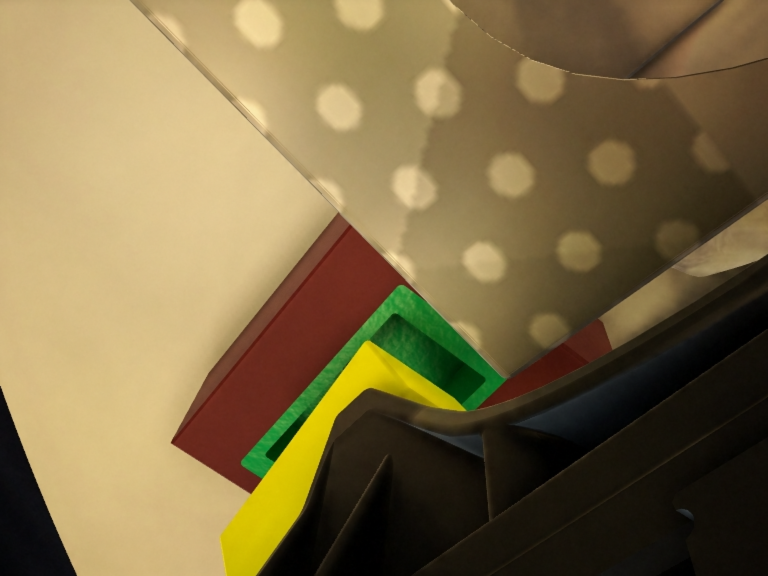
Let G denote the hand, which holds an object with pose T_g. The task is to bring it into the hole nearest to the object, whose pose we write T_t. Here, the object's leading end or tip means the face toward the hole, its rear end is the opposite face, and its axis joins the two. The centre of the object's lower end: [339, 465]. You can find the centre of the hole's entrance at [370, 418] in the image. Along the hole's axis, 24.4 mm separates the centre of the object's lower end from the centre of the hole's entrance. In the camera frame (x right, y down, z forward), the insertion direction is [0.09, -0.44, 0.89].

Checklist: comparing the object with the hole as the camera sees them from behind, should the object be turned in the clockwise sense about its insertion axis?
No
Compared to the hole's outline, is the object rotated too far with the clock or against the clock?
with
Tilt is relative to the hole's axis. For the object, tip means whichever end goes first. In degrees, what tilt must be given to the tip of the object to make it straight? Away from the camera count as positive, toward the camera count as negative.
-15°
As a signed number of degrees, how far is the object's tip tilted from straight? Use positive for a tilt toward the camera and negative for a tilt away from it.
-15°
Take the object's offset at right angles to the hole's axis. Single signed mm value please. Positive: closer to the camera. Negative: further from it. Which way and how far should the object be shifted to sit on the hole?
-2.4
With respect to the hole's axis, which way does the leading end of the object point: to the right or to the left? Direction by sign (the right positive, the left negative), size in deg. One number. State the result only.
-20
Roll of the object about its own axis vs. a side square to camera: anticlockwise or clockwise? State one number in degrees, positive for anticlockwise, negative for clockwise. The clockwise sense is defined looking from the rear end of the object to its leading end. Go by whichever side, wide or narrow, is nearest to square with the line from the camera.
29
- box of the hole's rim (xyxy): [263, 311, 487, 511]
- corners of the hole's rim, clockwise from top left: [394, 311], [487, 379], [350, 511], [263, 455]
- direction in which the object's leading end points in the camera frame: [-0.29, -0.26, 0.92]
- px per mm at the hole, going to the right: 3.7
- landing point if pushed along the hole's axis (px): [352, 407]
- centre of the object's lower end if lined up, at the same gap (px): [360, 478]
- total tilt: 24 degrees
